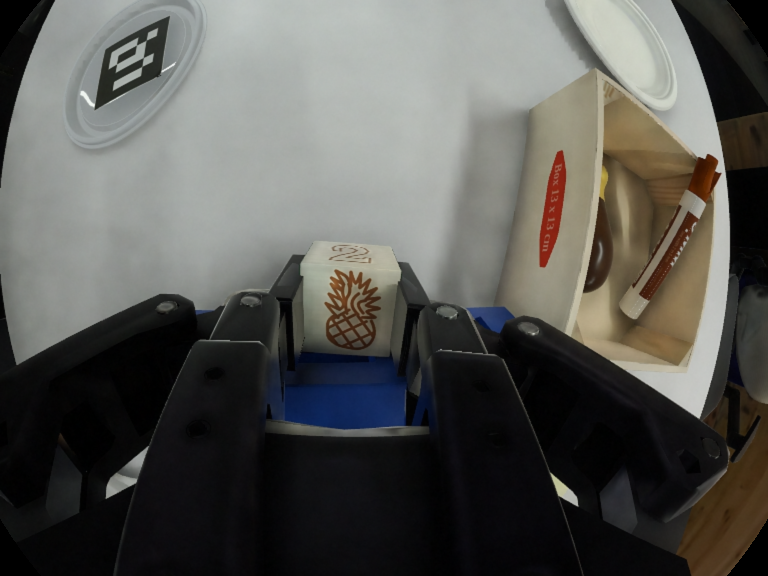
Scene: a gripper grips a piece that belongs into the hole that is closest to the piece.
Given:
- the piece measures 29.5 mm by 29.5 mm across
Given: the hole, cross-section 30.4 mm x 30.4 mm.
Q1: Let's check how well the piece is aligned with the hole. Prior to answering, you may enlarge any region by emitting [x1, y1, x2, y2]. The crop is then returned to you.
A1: [280, 230, 480, 430]
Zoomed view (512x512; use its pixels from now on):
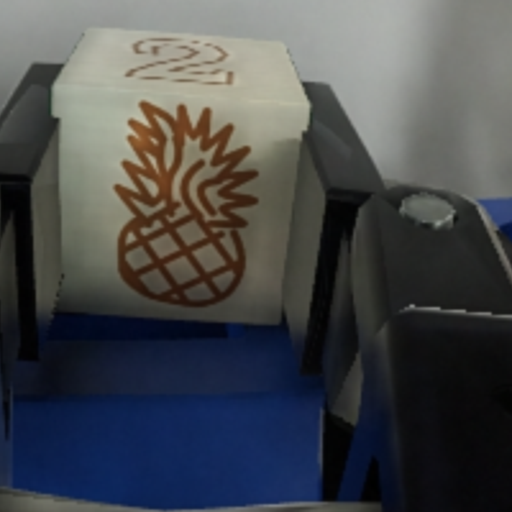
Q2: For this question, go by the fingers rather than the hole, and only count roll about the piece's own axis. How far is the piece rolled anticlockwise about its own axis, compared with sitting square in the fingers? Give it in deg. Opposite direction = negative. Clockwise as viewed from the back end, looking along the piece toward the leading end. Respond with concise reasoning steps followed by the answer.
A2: Across its leading end, its midline runs from (65,255) to (273,269)
Square in the fingers, that would run from (65,256) to (273,268)
So it's rolled about 1° clockwise
Final answer: -1
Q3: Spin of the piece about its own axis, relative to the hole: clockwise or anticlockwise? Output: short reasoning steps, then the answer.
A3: Across its leading end, its midline runs from (65,255) to (273,269)
Matched to the hole, that would run from (65,257) to (272,266)
So it's rolled about 3° clockwise
Final answer: clockwise
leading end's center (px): (169,262)
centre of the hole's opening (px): (128,275)
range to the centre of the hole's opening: 11.2 cm
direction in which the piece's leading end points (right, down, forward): [-0.11, 0.93, 0.36]
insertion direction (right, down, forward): [-0.04, 0.92, 0.39]
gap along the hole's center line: 1.7 mm
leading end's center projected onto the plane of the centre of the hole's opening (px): (169,272)
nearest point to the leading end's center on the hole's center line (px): (127,265)
